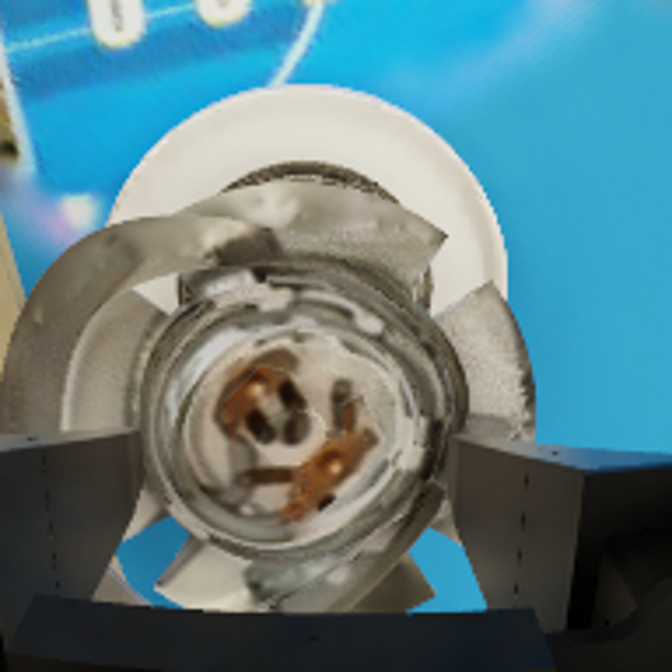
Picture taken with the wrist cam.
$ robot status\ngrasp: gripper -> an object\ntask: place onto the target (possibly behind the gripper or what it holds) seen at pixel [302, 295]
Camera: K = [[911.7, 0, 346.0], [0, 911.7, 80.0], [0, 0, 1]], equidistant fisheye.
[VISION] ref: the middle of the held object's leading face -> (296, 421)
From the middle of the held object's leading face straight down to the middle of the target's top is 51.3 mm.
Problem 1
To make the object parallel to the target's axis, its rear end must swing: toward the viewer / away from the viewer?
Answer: away

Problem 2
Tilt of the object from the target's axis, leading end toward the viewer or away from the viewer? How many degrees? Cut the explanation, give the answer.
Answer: away, 13°

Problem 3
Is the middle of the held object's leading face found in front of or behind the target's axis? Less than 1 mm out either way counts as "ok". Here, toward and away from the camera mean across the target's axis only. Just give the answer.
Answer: behind

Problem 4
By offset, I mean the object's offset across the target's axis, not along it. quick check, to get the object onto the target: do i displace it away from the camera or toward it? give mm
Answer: toward the camera, 9.8 mm

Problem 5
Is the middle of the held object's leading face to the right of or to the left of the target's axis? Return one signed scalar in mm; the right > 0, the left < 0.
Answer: -0.2

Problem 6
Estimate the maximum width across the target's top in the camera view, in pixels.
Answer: 411 px

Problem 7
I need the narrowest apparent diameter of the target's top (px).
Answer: 384 px

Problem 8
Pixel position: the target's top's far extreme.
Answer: (295, 475)

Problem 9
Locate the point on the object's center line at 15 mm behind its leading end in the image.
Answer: (293, 441)

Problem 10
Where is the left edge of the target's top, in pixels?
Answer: (96, 282)

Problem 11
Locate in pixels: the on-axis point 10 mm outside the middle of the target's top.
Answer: (301, 309)

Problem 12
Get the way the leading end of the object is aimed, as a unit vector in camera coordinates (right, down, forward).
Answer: [-0.03, 0.12, 0.99]

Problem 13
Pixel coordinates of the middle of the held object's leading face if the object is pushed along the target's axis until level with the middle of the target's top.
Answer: (299, 330)

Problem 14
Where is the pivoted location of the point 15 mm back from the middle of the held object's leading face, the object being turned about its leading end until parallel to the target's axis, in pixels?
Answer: (294, 456)

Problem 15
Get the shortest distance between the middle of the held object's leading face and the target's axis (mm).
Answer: 9.8 mm
